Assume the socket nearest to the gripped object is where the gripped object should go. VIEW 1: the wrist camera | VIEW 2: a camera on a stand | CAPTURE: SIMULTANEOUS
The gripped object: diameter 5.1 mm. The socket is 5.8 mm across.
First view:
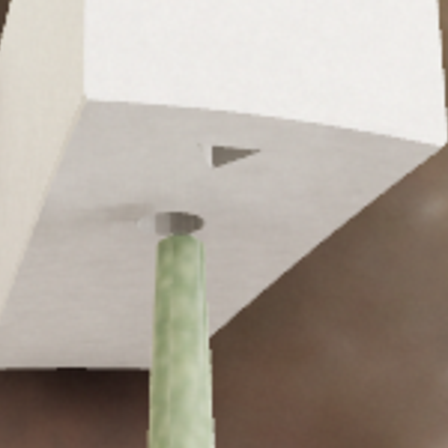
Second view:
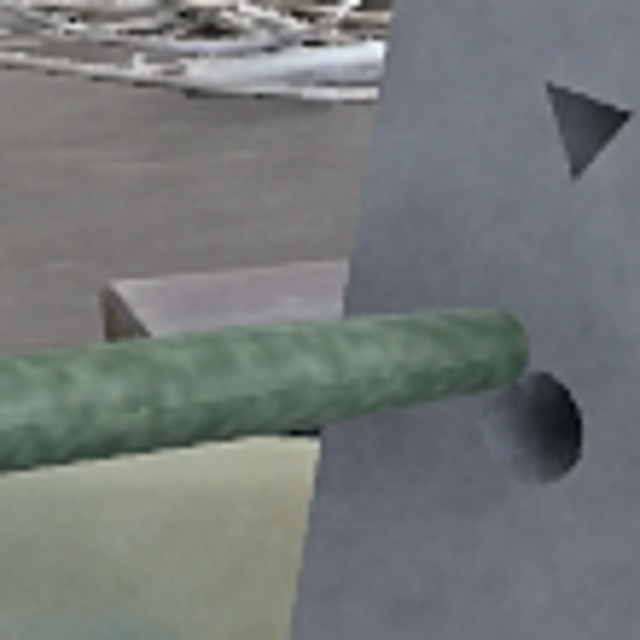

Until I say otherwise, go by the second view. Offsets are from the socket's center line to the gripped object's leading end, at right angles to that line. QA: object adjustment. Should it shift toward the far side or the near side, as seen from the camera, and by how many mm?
Far side, 2 mm
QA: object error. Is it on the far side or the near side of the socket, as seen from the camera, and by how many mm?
Near side, 2 mm
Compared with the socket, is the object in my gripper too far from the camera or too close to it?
It's too close to the camera.
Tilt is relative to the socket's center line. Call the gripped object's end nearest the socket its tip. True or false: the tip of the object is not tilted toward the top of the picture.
True
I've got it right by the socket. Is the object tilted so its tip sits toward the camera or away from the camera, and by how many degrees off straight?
Tip away from the camera, 2°
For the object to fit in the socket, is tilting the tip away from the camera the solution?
No
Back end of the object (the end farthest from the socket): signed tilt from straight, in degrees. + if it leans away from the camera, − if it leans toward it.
-2°
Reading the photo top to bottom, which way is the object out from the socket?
Toward the top
